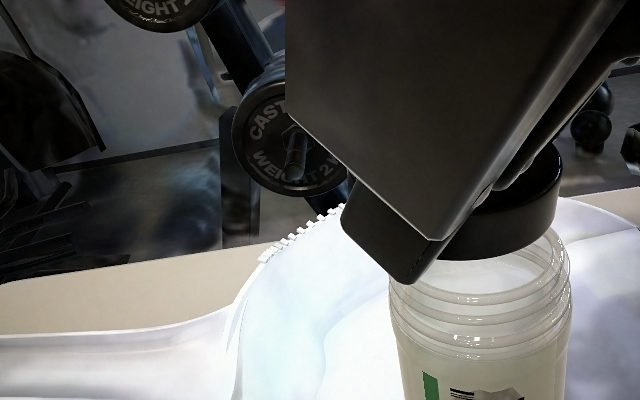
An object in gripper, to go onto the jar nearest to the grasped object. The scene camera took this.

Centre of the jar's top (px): x=473, y=244
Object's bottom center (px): x=447, y=197
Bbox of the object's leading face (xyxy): [349, 151, 554, 261]
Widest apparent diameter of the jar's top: 175 px
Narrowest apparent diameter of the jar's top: 99 px
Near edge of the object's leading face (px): x=448, y=261
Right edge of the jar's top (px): x=564, y=242
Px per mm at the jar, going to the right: 4.0
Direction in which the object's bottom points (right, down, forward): [0.09, 0.84, 0.54]
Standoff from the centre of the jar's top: 13.4 mm
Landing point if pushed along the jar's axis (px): x=450, y=240

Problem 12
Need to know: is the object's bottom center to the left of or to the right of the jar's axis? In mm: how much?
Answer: 5.9 mm left

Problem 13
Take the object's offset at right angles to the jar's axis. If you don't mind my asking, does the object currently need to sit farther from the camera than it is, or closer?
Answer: closer

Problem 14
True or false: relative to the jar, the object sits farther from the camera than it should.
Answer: True

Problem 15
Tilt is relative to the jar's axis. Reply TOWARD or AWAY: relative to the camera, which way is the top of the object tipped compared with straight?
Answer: TOWARD

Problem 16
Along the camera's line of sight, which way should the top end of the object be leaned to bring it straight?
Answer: Away from the camera

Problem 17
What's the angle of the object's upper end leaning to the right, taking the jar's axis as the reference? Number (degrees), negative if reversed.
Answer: 5

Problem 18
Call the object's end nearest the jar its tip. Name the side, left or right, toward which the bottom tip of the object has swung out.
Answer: left
